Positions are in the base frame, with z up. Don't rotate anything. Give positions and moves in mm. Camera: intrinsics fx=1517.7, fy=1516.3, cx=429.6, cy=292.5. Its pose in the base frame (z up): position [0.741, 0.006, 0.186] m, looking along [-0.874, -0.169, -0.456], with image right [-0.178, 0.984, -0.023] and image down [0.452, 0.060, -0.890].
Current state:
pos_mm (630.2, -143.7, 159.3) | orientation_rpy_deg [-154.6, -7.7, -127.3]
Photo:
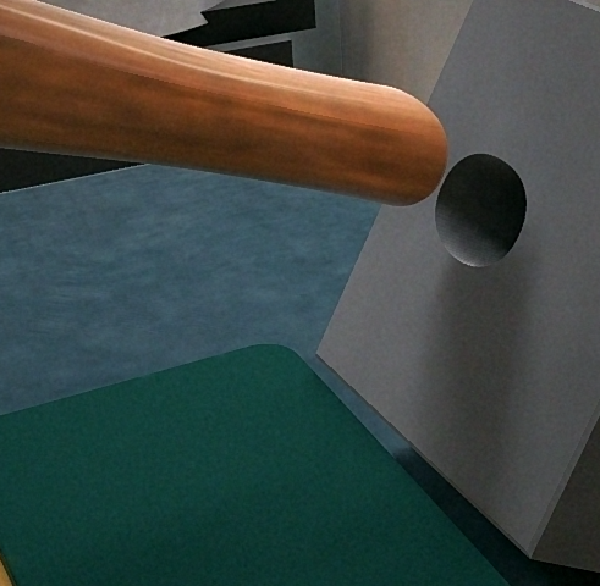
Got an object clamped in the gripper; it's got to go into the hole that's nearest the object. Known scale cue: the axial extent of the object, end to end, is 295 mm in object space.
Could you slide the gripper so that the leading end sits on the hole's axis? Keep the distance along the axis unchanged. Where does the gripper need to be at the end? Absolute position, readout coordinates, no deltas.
(629.3, -148.3, 154.1)
